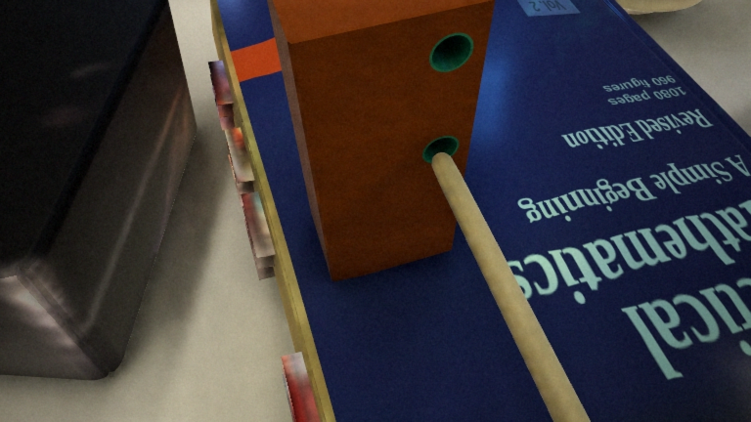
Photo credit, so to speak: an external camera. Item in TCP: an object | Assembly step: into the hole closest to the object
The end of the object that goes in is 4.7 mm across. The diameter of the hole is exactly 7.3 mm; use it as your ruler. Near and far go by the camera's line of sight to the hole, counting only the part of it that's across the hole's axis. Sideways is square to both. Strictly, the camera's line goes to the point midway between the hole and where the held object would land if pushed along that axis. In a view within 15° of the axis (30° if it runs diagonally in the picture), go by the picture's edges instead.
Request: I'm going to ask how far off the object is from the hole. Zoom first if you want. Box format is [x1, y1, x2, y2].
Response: [350, 100, 500, 250]
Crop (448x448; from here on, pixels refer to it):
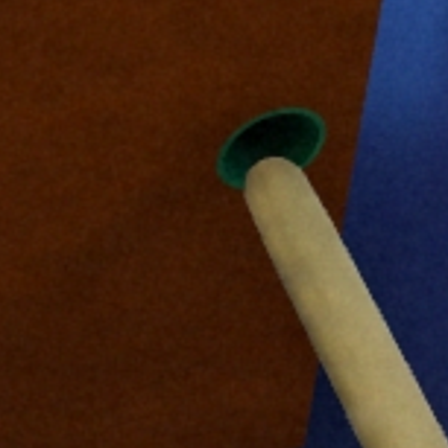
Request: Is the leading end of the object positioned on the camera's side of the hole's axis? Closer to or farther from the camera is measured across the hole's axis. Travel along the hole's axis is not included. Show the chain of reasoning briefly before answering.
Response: Leading end at (267,173), hole at (271,149)
Gap along the axis ≈ 4.2 mm
Pushed straight in, it lands at (245,129)
Its miss has a component of 29.2 px towards the camera
Scale that way ≈ 8.43 px/mm
Offset = 29.2 / 8.43 = 3.5 mm
Answer: yes
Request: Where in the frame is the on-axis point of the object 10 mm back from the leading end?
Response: (322,282)
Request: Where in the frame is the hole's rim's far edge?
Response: (284,176)
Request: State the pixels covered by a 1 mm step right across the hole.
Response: 14.1
